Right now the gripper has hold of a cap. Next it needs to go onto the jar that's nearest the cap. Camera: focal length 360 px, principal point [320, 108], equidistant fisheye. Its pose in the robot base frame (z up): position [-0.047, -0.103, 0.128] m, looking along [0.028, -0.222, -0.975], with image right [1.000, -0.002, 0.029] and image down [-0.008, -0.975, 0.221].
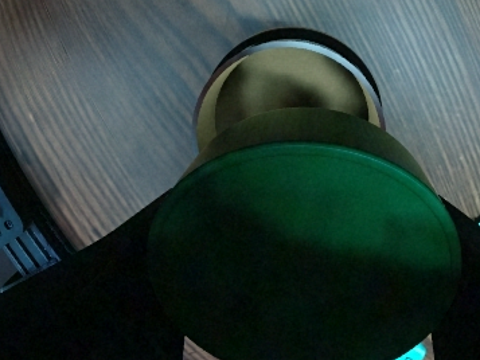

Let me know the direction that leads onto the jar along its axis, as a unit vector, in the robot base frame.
[0.00, 0.00, -1.00]

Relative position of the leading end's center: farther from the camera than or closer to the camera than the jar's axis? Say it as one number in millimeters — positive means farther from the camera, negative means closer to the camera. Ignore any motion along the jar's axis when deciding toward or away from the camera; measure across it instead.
17.7

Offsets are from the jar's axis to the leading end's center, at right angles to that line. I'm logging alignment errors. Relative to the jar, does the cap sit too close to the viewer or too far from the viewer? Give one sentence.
It sits too far from the viewer.

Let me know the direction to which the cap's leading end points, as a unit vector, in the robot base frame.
[0.02, 0.01, -1.00]

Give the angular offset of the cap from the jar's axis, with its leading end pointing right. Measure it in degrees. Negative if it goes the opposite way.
1

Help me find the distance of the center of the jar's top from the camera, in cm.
10.7 cm

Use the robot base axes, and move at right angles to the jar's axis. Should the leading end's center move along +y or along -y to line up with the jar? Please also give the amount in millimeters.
18.3 mm +y

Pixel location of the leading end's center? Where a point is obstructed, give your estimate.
[305, 235]

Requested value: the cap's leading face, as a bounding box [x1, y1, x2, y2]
[178, 107, 434, 322]

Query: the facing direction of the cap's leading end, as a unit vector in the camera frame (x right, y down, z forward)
[-0.01, -0.23, 0.97]

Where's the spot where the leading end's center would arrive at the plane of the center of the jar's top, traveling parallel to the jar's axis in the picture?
[305, 197]

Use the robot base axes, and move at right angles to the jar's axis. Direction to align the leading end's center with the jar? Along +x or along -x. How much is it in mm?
5.2 mm -x

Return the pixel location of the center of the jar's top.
[287, 142]

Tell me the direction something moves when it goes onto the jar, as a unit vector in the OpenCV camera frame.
[-0.03, -0.22, 0.97]
